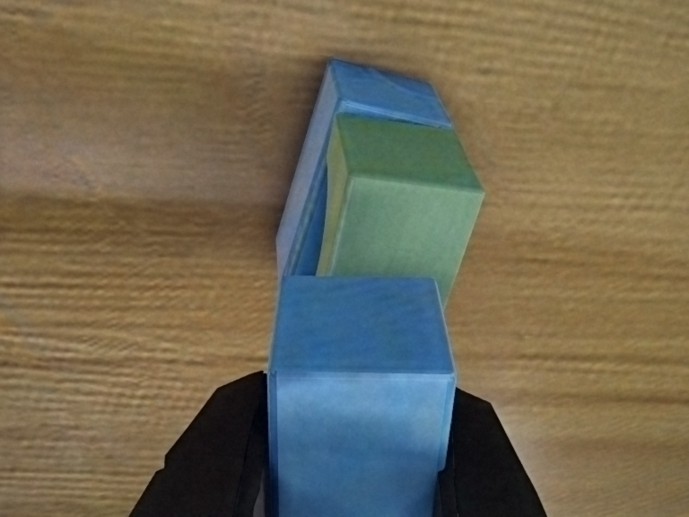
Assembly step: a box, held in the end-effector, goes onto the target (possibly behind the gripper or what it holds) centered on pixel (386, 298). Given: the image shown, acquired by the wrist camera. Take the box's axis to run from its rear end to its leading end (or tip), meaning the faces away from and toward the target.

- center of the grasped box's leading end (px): x=352, y=398
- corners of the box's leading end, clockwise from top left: x=279, y=267, x=437, y=275, x=412, y=506, x=282, y=500
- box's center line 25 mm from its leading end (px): x=348, y=492
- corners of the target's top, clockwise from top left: x=349, y=172, x=488, y=192, x=416, y=398, x=299, y=388
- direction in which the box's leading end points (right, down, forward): [0.04, -0.49, 0.87]
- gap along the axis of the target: 28 mm
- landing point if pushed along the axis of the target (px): x=342, y=313
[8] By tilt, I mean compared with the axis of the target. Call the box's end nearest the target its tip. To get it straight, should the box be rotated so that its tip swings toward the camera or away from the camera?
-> Toward the camera
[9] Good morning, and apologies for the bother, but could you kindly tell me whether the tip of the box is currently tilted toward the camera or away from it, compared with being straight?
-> Away
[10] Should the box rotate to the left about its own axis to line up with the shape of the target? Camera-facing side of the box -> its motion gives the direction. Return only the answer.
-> no
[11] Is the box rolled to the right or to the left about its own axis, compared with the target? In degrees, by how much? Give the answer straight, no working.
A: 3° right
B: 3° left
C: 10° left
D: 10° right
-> C
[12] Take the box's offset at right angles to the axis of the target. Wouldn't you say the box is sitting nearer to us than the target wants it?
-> No
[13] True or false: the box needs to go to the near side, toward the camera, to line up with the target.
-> True
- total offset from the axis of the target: 11 mm
